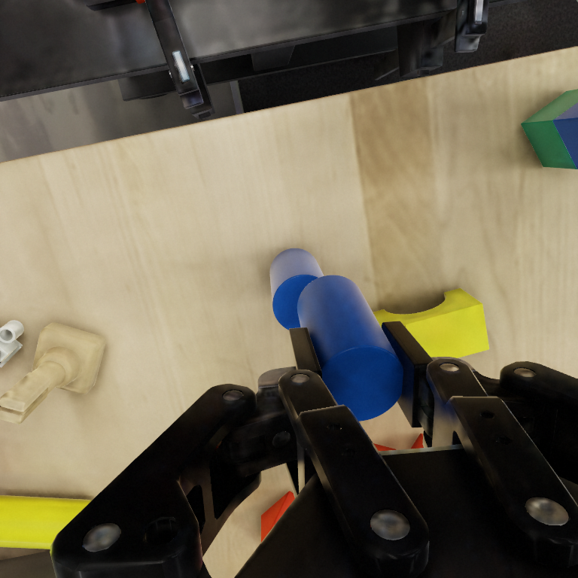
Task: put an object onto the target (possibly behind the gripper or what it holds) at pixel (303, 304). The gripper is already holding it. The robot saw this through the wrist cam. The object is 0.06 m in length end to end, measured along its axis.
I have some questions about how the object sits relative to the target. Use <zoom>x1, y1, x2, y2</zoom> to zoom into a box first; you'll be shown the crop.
<zoom>200, 220, 420, 440</zoom>
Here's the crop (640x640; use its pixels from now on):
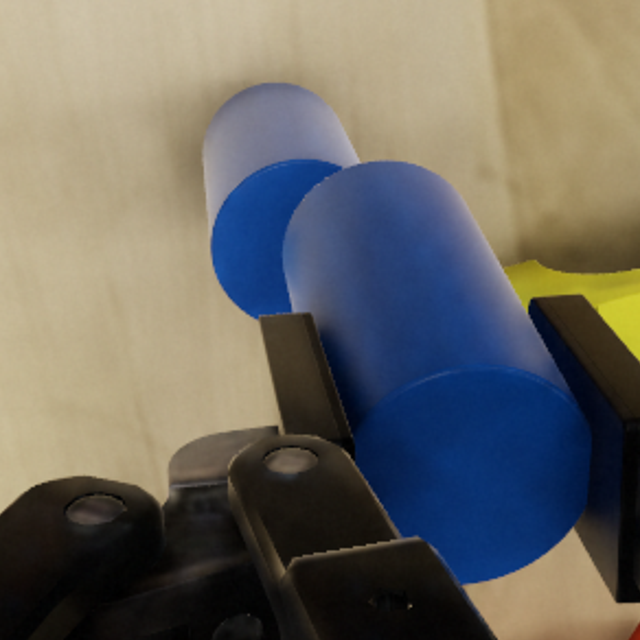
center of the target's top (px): (301, 247)
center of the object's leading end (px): (378, 248)
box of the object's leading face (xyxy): [282, 159, 474, 333]
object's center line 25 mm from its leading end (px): (409, 329)
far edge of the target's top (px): (331, 326)
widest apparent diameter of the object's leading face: 195 px
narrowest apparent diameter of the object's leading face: 172 px
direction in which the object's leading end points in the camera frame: [-0.08, -0.40, 0.91]
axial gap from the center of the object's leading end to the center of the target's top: 14.7 mm
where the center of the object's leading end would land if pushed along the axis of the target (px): (365, 219)
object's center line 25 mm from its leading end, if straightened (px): (406, 310)
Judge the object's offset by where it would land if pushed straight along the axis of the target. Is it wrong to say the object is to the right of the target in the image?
No
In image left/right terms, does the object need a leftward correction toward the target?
Yes
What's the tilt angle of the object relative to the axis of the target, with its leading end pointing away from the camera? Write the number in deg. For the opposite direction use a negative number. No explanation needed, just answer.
-7
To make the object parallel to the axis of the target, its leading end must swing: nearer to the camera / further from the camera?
further
